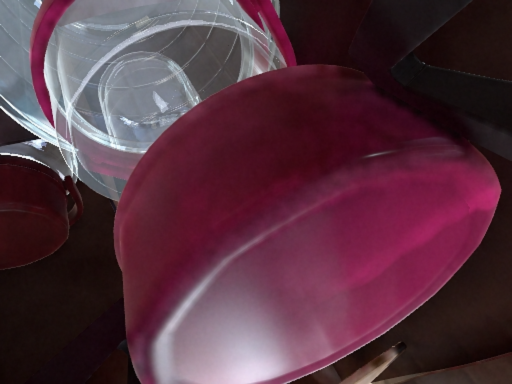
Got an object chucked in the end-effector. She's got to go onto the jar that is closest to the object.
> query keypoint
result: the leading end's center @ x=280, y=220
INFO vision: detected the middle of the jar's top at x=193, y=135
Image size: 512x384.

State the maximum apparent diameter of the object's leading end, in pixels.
322 px

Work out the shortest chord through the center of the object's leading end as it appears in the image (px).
211 px

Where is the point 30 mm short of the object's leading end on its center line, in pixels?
x=322, y=290

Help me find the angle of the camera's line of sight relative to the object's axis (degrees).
53 degrees

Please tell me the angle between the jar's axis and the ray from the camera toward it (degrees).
45 degrees

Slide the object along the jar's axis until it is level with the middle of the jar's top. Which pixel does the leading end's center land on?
x=224, y=128

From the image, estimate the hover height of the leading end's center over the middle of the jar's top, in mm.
52.1 mm

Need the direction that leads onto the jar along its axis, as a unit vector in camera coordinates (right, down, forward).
[-0.44, -0.75, 0.50]

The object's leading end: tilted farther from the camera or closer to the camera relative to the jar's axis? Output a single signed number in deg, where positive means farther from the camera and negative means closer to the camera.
14

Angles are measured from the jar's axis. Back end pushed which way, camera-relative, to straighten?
Away from the camera.

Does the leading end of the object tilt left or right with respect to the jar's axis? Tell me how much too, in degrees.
Right, 1 degree

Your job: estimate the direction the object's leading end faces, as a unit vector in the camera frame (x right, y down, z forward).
[-0.36, -0.62, 0.70]

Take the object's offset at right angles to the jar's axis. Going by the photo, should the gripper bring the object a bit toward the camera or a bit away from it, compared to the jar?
A bit toward the camera, 6.0 mm.

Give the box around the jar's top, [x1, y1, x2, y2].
[57, 12, 292, 207]

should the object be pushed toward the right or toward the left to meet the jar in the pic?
toward the left

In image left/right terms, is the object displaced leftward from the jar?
No
